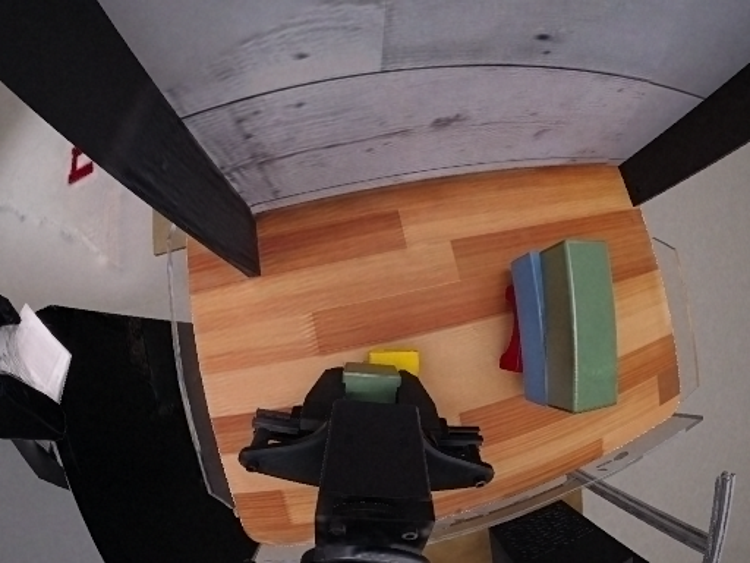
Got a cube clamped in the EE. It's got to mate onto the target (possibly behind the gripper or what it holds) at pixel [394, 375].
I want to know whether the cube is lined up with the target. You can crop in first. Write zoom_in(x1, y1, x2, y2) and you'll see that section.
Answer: zoom_in(290, 270, 480, 460)
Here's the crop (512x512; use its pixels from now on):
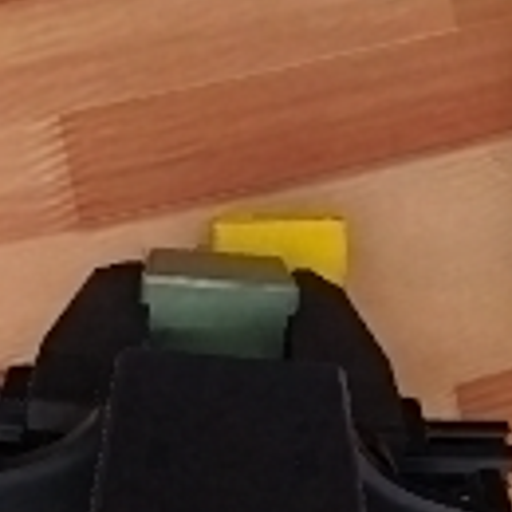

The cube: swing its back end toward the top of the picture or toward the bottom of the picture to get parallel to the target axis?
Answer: up

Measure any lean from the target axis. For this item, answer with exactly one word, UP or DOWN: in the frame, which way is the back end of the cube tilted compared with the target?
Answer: DOWN

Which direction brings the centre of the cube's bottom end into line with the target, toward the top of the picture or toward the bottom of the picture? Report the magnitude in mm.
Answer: up, 6.7 mm

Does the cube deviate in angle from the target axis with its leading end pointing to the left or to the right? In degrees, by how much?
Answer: 0 degrees

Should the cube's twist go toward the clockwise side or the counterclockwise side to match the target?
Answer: counterclockwise

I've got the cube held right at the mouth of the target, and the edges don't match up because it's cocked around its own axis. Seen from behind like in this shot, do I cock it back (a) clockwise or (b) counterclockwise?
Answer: b

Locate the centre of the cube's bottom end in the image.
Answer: (211, 318)

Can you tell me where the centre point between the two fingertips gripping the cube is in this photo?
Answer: (214, 308)

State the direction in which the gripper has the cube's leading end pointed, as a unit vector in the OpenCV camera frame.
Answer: [-0.03, 0.06, 1.00]

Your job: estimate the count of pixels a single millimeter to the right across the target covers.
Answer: 4.5

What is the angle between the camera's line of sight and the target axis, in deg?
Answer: 8 degrees

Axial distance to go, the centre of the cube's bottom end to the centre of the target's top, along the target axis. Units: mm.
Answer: Can't tell exactly when looking along the axis: about 0 to 16 mm. A look from the side would settle it.

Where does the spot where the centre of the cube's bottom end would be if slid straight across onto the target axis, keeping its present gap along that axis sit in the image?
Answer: (284, 286)

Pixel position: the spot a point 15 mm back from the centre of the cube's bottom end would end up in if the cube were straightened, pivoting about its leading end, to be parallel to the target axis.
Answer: (212, 328)

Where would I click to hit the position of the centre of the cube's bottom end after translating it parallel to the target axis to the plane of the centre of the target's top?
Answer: (211, 313)
